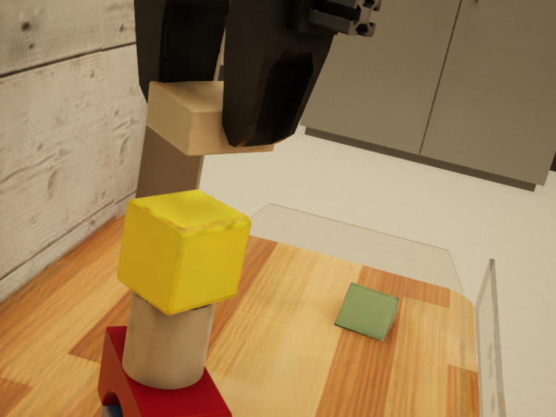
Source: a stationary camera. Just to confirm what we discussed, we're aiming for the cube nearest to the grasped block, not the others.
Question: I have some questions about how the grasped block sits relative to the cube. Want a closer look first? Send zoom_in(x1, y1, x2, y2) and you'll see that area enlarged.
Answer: zoom_in(70, 70, 340, 340)
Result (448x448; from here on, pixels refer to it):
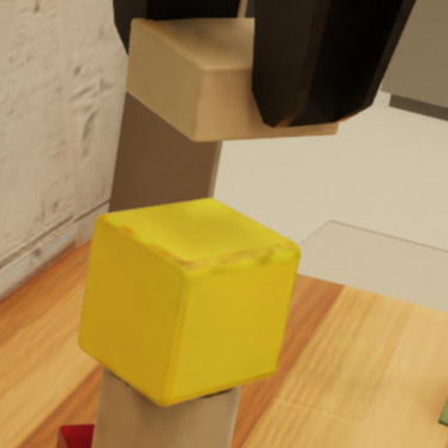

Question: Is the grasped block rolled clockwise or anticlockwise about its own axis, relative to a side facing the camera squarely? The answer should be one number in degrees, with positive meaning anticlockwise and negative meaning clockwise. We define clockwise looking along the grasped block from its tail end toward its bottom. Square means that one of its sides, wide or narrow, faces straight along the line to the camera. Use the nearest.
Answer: +30

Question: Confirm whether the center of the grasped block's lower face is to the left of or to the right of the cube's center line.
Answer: right

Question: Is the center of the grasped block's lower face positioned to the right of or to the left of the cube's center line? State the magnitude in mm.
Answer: 2 mm right

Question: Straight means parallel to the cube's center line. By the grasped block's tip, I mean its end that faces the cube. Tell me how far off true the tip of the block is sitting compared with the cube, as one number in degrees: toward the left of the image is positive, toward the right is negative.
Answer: -3°

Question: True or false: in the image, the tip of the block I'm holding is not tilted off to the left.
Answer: True

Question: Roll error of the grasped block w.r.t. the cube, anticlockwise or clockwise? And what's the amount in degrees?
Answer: 13 degrees clockwise

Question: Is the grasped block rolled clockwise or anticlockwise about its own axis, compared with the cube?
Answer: clockwise

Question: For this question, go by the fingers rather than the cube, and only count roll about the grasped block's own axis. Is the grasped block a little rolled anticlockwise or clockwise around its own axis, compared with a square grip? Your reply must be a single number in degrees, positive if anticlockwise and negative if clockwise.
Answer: -11

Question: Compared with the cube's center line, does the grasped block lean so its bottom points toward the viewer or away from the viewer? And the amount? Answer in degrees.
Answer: 1 degree away

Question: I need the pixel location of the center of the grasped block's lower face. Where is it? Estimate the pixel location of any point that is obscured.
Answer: (229, 113)

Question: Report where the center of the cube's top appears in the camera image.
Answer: (201, 226)

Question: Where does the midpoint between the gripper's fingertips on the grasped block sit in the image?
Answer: (237, 89)

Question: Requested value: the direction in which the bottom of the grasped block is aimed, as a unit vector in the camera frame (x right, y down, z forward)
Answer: [-0.15, 0.92, 0.37]

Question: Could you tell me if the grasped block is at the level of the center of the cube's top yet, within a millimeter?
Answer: no

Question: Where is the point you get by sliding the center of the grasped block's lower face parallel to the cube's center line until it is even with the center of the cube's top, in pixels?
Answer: (208, 232)

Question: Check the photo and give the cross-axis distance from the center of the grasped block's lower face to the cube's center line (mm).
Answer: 3
